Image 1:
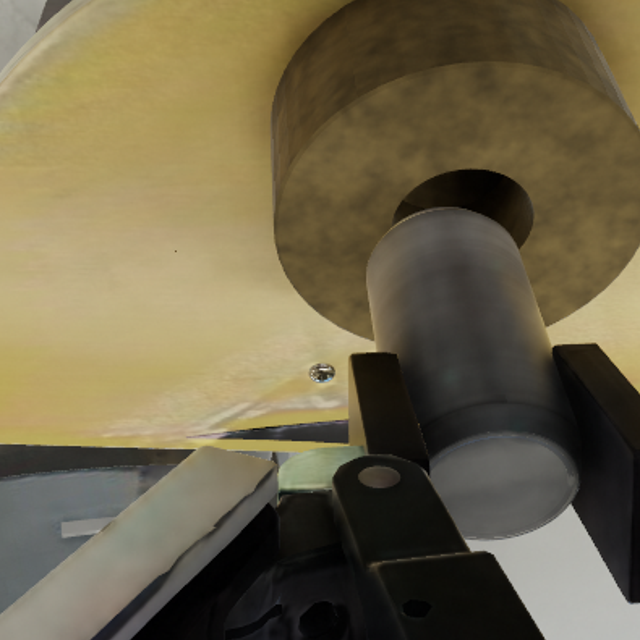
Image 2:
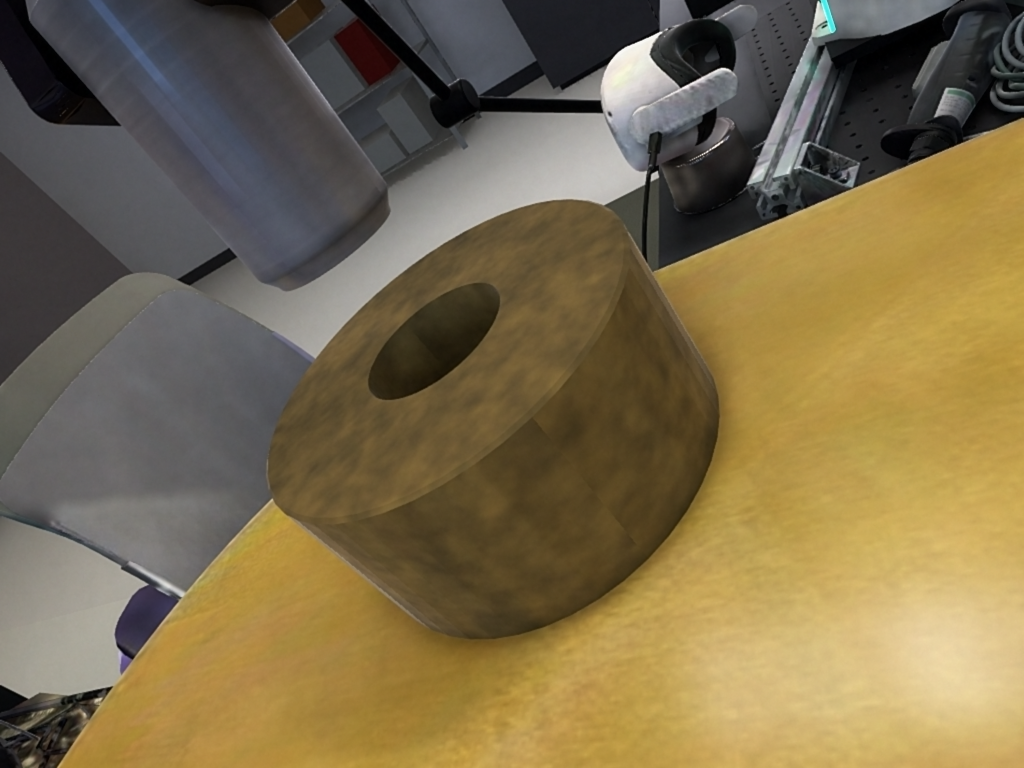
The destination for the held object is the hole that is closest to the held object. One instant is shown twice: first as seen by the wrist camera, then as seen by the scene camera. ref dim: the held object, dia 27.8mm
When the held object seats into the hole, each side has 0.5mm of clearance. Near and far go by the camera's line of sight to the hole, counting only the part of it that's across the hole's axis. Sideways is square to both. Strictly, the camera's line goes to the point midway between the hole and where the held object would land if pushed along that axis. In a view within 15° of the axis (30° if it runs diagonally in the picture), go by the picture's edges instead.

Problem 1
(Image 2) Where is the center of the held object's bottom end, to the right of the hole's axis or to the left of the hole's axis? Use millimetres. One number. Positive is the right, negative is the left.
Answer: -2.4
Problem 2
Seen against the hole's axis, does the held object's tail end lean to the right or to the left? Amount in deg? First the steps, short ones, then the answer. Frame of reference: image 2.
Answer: Leading end at [336, 248]
30 mm back along its center line: [214, 96]
If it were straight, that would be at [207, 101]
The difference has a component of 8.5 px to the right
At about 6.41 px/mm, that's 8.5 / 6.41 = 1.3 mm
Its tail end leans asin(1.3 / 30) = 2° that way, so its leading end points to the left
=> 2° right
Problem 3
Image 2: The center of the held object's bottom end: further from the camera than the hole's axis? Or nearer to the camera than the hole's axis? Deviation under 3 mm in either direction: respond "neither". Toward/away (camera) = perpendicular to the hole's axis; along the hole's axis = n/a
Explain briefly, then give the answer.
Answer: Image 2: leading end at [336, 248], hole at [432, 338]
Image 1: leading end at [439, 259], hole at [462, 224]
Let g be the gap along the axis, d the offset away from image 2's camera, and s the offset to the right in image 2
s ≈ -2.4 mm
In image 2 it looks 22.9 mm out along the axis: 0.91 g + 0.41 d = 22.9
In image 1 it looks 5.3 mm out along the axis: 0.67 g - 0.72 d - 0.2 s = 5.3
Solving: g = 19.9 mm, d = 11.8 mm
=> Further
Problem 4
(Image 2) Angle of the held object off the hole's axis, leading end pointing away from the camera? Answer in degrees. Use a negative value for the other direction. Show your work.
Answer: If it were straight, the held object would be seen about 76° from end-on
It's seen about 80° from end-on
Its tail end leans 80 - 76 = 4° further from the camera, so its leading end points nearer to the camera
=> -4
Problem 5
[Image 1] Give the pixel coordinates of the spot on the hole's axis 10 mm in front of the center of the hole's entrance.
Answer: [470, 257]
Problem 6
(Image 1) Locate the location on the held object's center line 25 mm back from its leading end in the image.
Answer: [462, 351]
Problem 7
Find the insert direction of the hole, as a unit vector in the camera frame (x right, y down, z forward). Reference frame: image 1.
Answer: [0.00, -0.65, 0.76]
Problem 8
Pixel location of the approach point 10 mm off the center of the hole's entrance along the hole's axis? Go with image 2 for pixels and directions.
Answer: [397, 297]
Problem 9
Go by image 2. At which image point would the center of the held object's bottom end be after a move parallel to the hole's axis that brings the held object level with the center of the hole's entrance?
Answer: [405, 327]
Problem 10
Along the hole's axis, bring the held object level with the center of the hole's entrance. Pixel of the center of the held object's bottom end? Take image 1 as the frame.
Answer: [425, 192]
